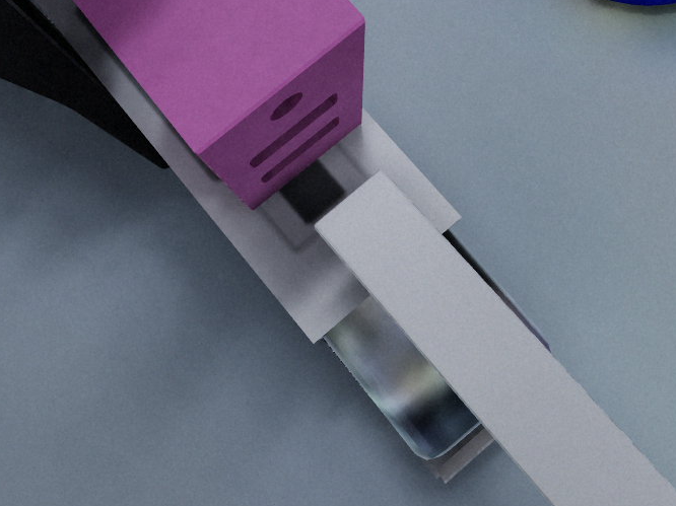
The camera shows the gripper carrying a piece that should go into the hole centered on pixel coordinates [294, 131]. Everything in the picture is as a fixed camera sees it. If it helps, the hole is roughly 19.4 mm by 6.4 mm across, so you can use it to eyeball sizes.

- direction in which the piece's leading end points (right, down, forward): [-0.63, -0.73, 0.26]
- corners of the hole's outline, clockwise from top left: [248, 161], [336, 91], [337, 101], [253, 169]
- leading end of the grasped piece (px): [347, 197]
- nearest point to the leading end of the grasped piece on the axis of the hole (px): [346, 193]
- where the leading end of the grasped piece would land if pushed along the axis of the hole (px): [297, 138]
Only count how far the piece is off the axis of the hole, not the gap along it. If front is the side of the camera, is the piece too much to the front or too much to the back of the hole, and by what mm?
Too much to the back, 5.6 mm.
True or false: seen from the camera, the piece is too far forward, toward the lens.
False
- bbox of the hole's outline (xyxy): [248, 91, 337, 169]
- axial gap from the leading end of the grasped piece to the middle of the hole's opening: 14.2 mm
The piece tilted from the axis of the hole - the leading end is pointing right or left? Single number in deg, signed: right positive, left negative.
-1
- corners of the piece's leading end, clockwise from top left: [312, 225], [381, 167], [381, 171], [313, 228]
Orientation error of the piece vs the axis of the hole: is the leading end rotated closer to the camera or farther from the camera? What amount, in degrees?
4 degrees farther
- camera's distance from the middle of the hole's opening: 12.5 cm
